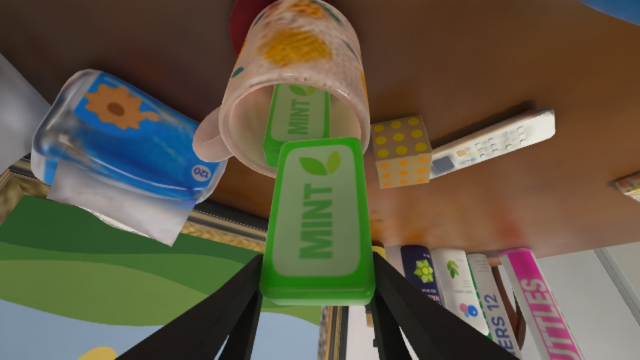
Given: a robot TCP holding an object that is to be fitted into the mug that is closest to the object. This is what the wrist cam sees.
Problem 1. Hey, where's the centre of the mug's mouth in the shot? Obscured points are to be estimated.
(295, 142)

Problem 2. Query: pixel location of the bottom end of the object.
(322, 149)

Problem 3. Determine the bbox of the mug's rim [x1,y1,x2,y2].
[226, 83, 362, 179]

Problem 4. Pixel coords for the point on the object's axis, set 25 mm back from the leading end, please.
(321, 182)

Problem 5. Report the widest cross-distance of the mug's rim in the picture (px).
137 px

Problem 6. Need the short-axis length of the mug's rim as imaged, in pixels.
95 px

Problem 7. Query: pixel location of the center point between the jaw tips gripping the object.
(316, 263)

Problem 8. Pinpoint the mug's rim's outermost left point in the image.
(227, 137)

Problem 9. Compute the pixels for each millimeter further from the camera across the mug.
1.1

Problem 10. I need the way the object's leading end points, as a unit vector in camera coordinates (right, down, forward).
[0.03, -0.82, 0.57]

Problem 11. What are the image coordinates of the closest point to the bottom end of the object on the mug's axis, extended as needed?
(294, 149)

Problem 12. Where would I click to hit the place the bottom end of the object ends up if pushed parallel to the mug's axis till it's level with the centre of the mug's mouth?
(322, 143)

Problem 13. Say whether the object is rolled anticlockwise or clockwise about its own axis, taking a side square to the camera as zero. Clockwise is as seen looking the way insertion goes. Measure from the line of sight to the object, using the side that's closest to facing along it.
anticlockwise

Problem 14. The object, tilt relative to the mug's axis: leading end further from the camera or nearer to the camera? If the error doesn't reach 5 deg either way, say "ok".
ok

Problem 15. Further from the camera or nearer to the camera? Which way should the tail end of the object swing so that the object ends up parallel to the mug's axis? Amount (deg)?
further, 1 deg

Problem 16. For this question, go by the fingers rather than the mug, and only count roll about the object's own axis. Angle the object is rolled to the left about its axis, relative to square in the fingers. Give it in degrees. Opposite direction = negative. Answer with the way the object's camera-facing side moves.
+9
